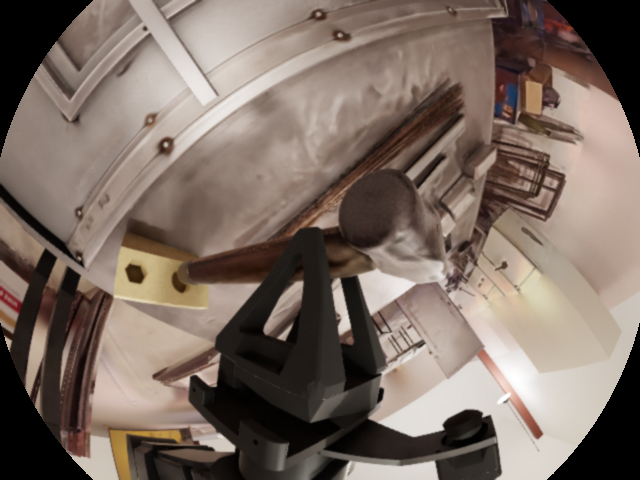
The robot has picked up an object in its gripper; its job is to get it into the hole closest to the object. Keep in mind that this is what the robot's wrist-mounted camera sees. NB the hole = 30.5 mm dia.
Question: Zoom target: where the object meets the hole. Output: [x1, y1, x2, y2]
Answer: [150, 210, 250, 310]
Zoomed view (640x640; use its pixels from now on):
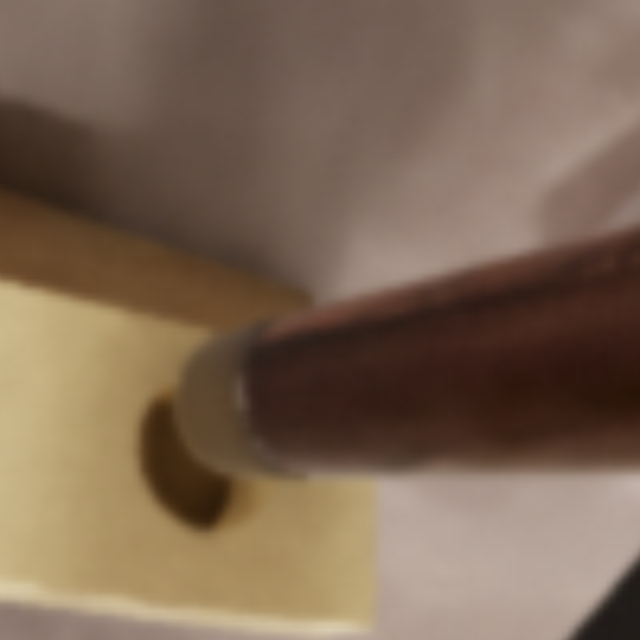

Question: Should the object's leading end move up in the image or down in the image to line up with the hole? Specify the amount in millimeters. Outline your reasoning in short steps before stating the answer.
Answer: Leading end at (235, 404), hole at (209, 452)
Gap along the axis ≈ 18.6 mm
Pushed straight in, it lands at (202, 420)
Its miss has a component of 31.6 px up in the image
Scale that way ≈ 5.2 px/mm
Offset = 31.6 / 5.2 = 6.1 mm
Final answer: down, 6.1 mm

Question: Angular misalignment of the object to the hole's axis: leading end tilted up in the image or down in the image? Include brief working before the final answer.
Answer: Leading end at (235, 404)
50 mm back along its center line: (354, 389)
If it were straight, that would be at (345, 350)
The difference has a component of 39.8 px down in the image
At about 6.42 px/mm, that's 39.8 / 6.42 = 6.2 mm
Its rear end leans asin(6.2 / 50) = 7° that way, so its leading end points up in the image
Final answer: up

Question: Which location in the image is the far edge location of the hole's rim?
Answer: (271, 423)

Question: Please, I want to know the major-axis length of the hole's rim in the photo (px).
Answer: 159 px

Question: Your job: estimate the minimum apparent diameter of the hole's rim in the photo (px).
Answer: 137 px

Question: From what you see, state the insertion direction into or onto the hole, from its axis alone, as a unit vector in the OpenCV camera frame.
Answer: [-0.80, 0.28, 0.53]

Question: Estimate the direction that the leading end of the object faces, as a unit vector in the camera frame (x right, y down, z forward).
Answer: [-0.83, 0.16, 0.54]

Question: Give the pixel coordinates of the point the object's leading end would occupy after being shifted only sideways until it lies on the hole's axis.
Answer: (242, 438)
